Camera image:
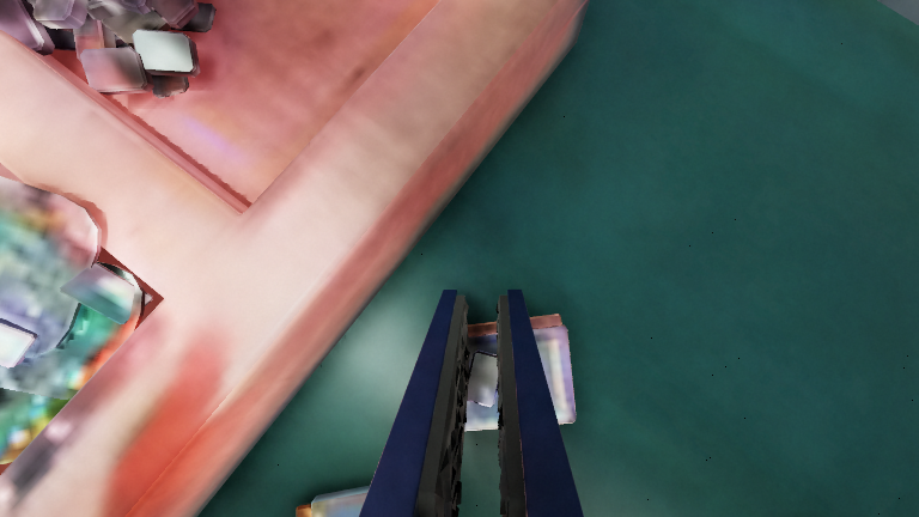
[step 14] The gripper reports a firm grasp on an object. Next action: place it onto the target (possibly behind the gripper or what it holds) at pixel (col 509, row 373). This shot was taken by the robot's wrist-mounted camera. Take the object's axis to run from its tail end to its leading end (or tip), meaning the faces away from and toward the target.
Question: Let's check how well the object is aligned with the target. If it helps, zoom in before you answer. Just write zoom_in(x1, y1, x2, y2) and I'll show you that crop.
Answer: zoom_in(350, 200, 660, 510)
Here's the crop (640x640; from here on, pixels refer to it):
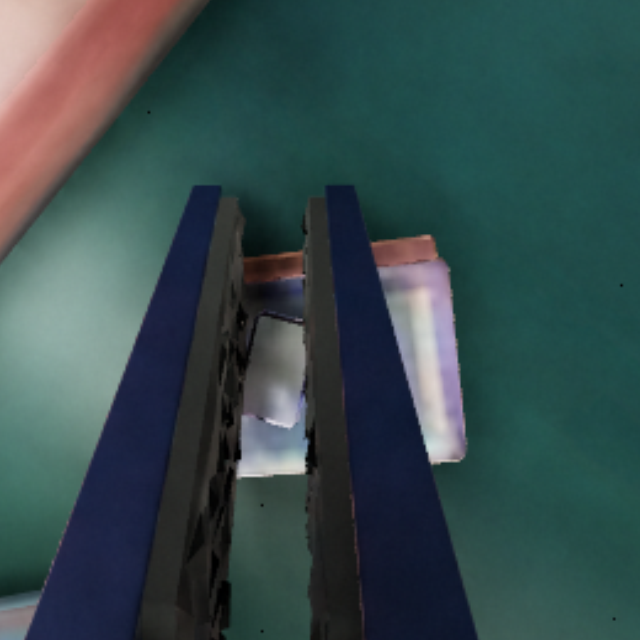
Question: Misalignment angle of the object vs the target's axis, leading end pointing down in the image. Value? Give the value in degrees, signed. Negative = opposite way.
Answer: -1
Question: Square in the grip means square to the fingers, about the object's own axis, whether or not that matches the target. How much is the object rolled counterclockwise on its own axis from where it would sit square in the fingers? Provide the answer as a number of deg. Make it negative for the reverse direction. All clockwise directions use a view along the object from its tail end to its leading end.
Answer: -14
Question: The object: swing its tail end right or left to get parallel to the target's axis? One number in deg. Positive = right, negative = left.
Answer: 8
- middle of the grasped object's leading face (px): (276, 365)
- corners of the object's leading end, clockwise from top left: (257, 307), (318, 324), (296, 425), (234, 408)
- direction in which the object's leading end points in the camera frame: [0.10, 0.17, 0.98]
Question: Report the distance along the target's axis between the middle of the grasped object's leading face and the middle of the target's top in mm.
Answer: Hard to tell when looking along the axis: roughly 1 to 12 mm. A side view would settle it.
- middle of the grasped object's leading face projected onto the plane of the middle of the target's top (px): (274, 361)
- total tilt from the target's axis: 8°
